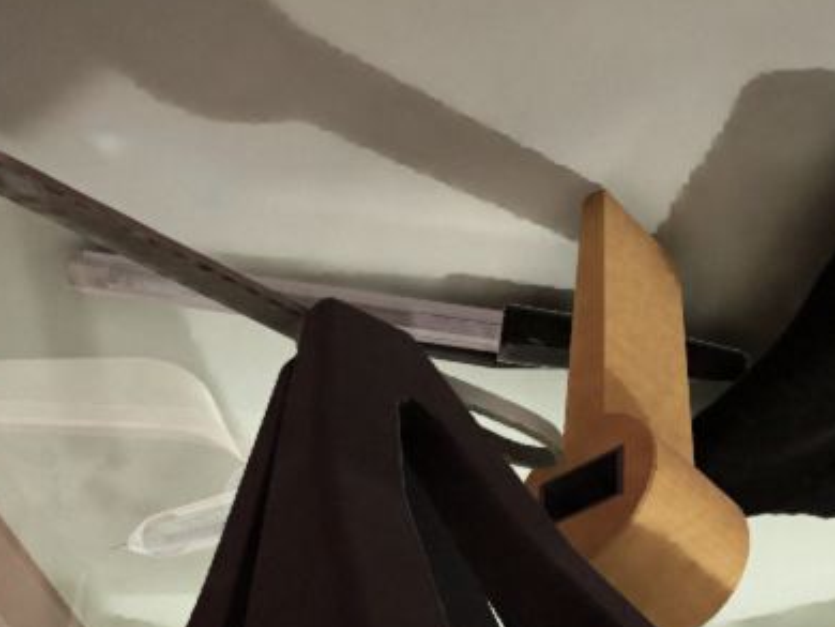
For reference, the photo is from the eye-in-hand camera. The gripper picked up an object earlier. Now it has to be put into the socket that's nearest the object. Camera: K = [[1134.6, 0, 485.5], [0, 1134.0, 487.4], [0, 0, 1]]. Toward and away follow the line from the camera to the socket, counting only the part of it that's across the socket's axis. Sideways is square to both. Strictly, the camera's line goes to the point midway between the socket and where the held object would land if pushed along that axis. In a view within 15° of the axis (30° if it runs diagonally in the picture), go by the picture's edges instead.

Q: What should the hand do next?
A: Swing the object's rear end 8.9° toward the top of the picture and 9.7° to the far side, pivoting on its leading end. Turn it 2.1° counterclockwise, as seen from its rear end. Move the object 3.0 mm to the near side. Then slide it straight in.
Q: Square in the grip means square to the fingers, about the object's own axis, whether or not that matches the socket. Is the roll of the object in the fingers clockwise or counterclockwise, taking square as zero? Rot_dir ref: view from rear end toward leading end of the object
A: Clockwise
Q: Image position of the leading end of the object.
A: (555, 456)
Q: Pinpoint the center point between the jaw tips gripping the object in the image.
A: (346, 348)
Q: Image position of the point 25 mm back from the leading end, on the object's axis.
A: (426, 391)
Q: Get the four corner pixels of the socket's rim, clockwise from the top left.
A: (545, 485), (617, 450), (616, 492), (542, 527)
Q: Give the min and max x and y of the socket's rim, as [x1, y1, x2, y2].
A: [542, 450, 617, 527]
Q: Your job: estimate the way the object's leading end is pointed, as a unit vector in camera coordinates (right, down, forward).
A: [0.69, 0.31, 0.66]
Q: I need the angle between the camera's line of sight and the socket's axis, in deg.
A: 53.5
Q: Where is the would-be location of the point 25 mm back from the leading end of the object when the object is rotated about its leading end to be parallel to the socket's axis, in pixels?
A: (429, 355)
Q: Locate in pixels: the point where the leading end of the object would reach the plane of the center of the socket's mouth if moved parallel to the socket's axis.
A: (576, 473)
